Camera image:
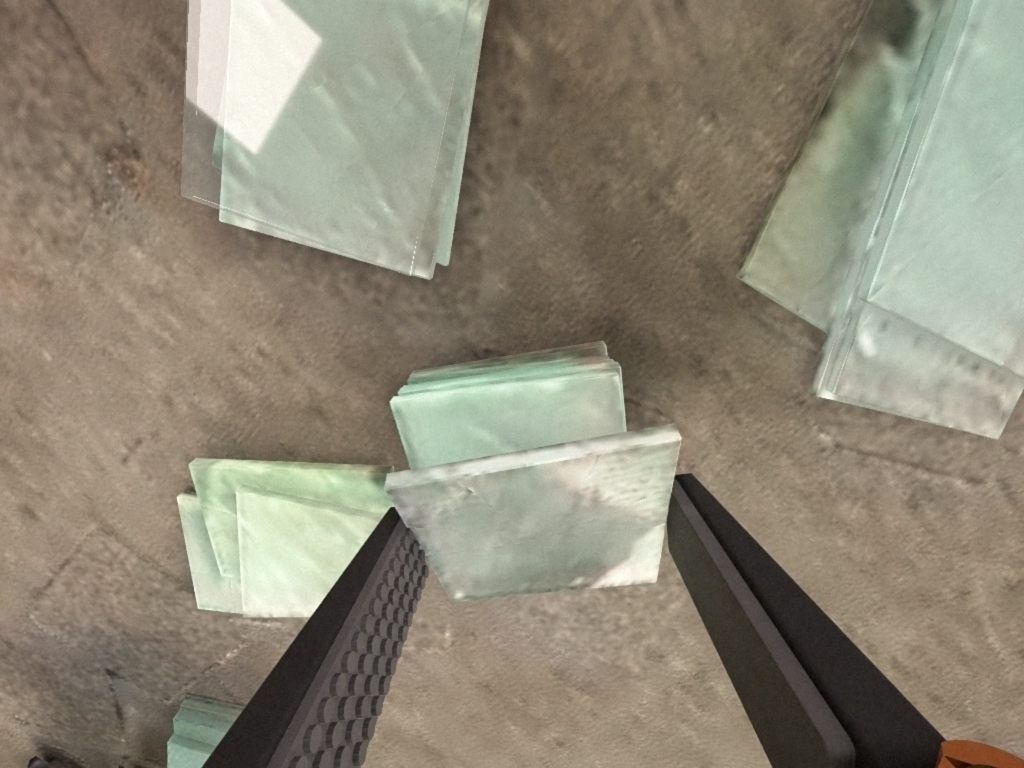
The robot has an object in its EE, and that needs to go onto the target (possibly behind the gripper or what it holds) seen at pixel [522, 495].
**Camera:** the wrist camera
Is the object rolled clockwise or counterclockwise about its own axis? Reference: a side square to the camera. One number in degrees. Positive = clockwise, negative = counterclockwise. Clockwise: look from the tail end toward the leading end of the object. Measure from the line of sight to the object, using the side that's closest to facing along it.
-3.6

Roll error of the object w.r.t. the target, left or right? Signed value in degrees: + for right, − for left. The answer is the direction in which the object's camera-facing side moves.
0.6

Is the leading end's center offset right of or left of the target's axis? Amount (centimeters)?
right, 0.47 cm

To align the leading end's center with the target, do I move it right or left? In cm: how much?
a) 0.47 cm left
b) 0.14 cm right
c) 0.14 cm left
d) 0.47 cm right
a

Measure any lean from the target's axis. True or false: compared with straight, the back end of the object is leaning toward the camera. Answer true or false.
false

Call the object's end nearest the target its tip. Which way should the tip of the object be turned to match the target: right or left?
Right
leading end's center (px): (540, 526)
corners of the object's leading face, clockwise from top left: (378, 462), (675, 425), (654, 572), (452, 592)
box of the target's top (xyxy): [388, 368, 637, 596]
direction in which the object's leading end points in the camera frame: [-0.03, -0.66, 0.75]
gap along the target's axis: 1.35 cm
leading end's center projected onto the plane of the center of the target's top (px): (538, 495)
